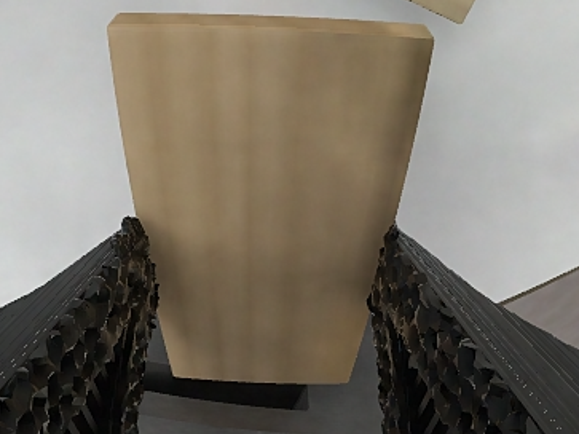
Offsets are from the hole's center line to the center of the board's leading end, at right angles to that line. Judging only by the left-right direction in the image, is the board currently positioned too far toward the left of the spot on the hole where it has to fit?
No
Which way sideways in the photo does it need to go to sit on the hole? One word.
left
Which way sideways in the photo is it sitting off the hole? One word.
right
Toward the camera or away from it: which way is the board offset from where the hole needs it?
Away
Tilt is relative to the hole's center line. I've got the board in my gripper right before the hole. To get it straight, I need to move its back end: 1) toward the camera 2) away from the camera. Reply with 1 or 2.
2
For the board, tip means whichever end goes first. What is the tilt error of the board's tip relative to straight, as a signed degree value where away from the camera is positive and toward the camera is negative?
+7°
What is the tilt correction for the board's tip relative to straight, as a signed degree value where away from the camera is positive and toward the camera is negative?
-7°
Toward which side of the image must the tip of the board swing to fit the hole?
Left
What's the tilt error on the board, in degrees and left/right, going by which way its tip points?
10° right
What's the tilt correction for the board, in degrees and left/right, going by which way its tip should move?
10° left
